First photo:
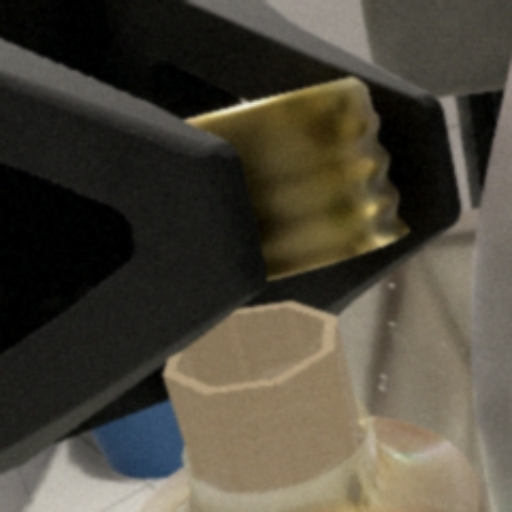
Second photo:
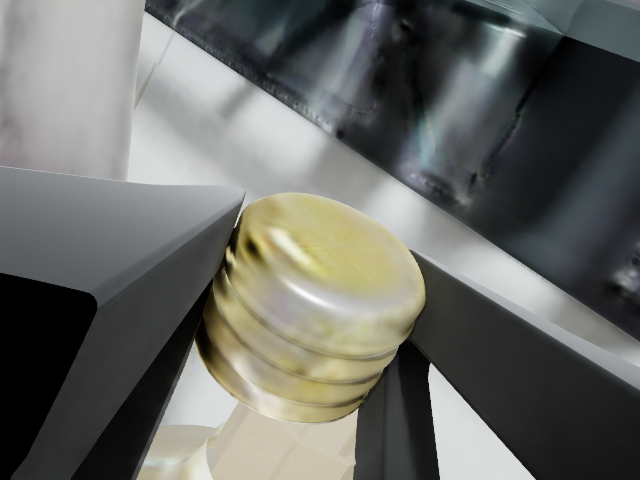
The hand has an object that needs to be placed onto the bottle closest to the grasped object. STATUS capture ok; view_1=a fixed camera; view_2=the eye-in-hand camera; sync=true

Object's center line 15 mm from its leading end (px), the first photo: [263, 128]
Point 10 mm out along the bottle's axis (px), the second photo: [353, 355]
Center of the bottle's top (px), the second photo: [317, 409]
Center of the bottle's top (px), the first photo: [252, 345]

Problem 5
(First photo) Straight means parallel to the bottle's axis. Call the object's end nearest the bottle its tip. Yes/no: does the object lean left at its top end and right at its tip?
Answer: yes

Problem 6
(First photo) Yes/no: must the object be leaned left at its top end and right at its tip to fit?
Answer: no
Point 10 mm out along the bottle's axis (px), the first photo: [231, 266]
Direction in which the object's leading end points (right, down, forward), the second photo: [-0.38, 0.78, 0.50]
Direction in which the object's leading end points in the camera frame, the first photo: [0.24, 0.93, 0.26]
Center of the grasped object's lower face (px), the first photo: [299, 258]

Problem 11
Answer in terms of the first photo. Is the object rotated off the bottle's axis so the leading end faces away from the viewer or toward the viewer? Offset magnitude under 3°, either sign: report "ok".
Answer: Toward

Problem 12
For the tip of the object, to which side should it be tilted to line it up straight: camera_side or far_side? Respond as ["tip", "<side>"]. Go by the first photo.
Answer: ["tip", "far_side"]

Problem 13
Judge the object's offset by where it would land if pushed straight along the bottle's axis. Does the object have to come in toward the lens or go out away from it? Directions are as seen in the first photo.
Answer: in

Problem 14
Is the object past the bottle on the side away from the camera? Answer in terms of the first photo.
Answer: Yes
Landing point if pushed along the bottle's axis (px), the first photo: [311, 311]

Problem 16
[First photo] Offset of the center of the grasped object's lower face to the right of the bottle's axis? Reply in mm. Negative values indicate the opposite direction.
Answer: 8
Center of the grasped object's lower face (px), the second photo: [286, 344]
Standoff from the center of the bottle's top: 7 mm
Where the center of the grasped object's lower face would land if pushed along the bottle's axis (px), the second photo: [262, 382]
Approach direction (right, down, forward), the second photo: [-0.50, 0.83, 0.23]

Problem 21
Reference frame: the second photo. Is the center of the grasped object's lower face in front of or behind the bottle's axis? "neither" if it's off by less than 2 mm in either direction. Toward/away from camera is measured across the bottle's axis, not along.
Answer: In front
